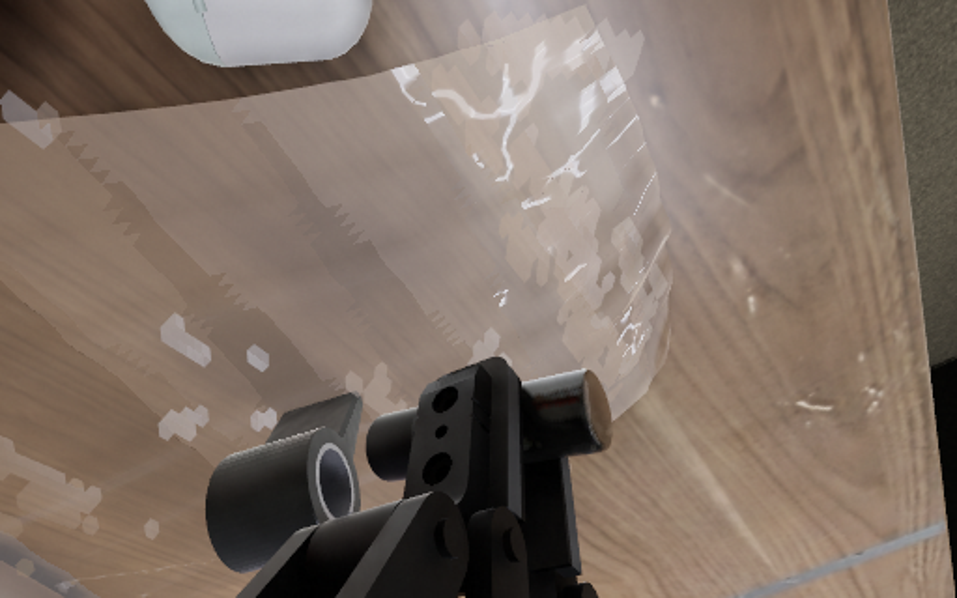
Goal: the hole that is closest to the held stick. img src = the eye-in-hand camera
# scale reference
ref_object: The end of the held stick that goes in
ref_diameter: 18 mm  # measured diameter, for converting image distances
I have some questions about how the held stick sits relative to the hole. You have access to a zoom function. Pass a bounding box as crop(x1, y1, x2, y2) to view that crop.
crop(250, 138, 710, 598)
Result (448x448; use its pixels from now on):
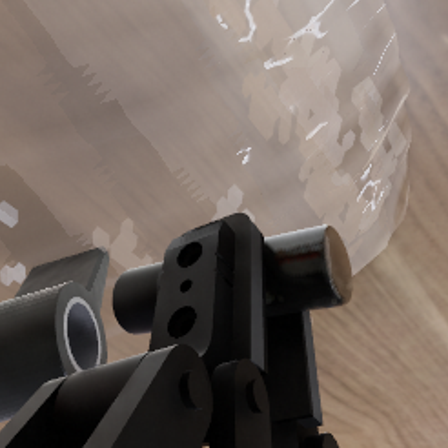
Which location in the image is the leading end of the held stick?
(132, 301)
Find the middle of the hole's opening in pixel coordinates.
(83, 336)
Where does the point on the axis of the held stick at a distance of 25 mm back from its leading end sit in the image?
(205, 288)
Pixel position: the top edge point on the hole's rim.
(76, 302)
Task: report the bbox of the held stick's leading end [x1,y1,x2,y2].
[109, 269, 153, 335]
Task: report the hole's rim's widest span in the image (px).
70 px
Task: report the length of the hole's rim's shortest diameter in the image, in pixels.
30 px
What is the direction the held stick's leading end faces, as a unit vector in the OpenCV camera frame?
[-0.84, 0.28, 0.46]
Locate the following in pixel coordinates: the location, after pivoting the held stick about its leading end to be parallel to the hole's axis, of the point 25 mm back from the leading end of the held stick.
(216, 276)
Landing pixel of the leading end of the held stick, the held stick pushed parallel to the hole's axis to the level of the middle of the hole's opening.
(66, 321)
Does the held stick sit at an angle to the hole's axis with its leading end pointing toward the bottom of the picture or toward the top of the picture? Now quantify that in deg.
Up, 5°
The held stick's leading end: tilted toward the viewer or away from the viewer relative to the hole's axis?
Away
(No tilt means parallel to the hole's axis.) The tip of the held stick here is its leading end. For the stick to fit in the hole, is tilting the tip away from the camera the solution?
No
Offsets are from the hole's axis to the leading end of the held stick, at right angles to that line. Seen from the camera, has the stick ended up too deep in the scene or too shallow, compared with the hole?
Too shallow
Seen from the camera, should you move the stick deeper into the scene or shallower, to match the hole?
Deeper
